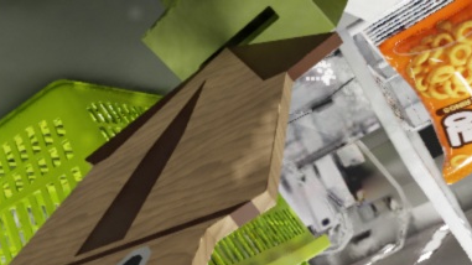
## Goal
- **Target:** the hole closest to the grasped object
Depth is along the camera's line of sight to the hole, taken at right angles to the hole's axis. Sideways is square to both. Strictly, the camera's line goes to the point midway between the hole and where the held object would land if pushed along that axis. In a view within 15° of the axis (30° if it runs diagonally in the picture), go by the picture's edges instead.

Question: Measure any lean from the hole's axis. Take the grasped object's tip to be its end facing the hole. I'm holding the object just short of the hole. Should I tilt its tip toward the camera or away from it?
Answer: Away from the camera.
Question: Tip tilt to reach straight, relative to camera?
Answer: 2° away from the camera.
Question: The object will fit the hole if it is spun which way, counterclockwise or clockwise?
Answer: counterclockwise
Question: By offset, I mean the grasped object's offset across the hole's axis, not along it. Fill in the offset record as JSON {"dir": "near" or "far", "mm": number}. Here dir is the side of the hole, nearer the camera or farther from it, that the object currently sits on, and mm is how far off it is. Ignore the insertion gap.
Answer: {"dir": "far", "mm": 4.0}
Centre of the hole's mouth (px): (236, 43)
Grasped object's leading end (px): (229, 52)
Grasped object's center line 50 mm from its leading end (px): (189, 116)
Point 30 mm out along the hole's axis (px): (214, 78)
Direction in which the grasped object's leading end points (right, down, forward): [0.39, -0.66, 0.64]
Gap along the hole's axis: 2.2 mm
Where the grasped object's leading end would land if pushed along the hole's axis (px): (231, 49)
